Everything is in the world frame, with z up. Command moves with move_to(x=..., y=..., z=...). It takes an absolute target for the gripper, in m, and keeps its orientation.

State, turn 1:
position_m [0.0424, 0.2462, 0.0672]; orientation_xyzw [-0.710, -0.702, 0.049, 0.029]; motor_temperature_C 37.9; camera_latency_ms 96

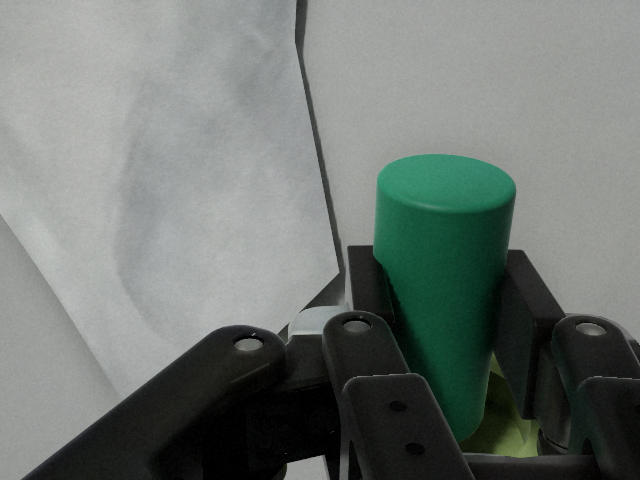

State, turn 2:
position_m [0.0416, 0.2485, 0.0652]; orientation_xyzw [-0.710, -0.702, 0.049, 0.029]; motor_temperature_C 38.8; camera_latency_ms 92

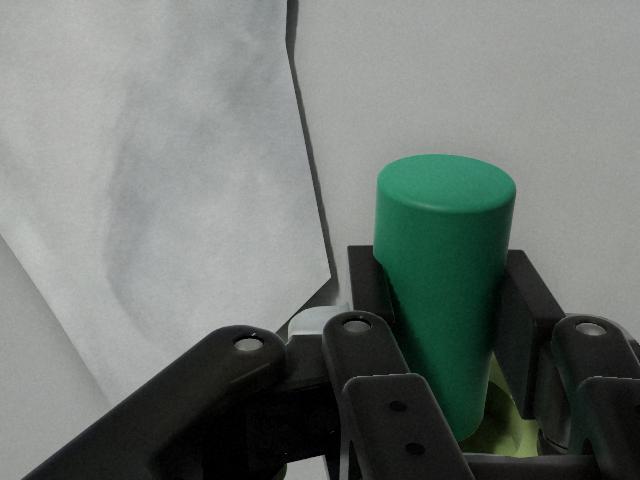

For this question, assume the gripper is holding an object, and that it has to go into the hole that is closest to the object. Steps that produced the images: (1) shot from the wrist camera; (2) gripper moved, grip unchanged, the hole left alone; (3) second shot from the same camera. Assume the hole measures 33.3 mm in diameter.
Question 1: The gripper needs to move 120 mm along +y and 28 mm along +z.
move_to(x=0.0416, y=0.3685, z=0.0932)

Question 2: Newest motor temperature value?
38.8 C
